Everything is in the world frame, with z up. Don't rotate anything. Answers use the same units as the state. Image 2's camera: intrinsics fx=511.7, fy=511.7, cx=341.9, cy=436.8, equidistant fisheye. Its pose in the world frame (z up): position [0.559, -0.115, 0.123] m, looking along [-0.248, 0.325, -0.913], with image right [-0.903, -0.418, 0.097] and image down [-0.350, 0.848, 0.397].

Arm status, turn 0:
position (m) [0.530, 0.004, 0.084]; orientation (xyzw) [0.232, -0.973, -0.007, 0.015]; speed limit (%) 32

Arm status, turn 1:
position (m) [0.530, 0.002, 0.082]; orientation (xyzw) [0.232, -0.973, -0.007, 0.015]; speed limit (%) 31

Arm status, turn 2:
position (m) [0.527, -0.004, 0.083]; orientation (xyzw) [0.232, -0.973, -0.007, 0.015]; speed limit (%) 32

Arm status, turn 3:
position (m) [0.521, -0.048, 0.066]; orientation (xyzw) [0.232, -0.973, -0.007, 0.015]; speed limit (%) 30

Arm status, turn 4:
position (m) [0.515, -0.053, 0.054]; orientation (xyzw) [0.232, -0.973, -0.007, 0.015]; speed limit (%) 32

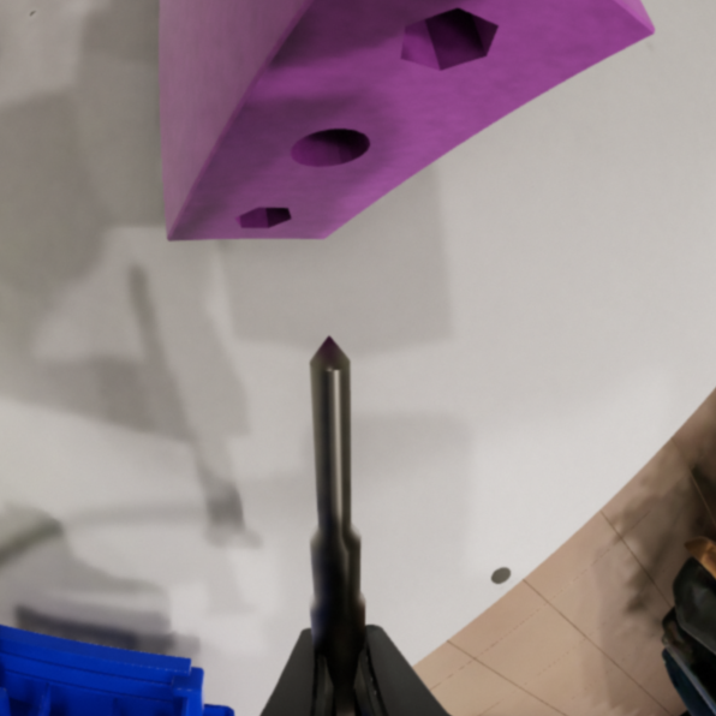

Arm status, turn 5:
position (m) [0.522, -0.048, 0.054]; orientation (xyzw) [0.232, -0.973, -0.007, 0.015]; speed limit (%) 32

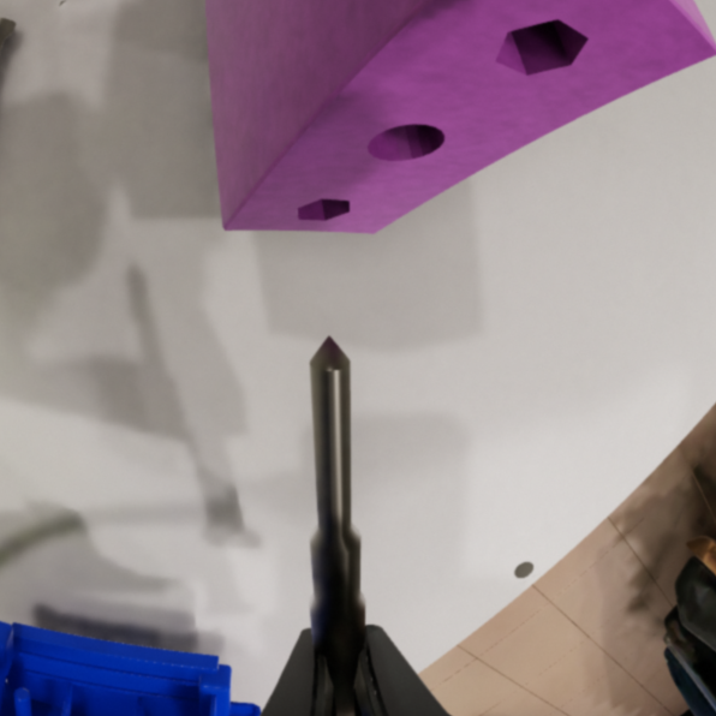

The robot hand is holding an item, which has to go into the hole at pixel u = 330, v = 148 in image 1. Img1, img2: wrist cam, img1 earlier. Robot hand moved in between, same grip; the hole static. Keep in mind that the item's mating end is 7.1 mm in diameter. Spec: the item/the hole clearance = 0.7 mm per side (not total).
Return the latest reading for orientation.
[0.232, -0.973, -0.007, 0.015]

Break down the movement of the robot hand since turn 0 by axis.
[-0.008, -0.052, -0.030]

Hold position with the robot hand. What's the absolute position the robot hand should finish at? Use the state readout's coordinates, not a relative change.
[0.522, -0.048, 0.054]
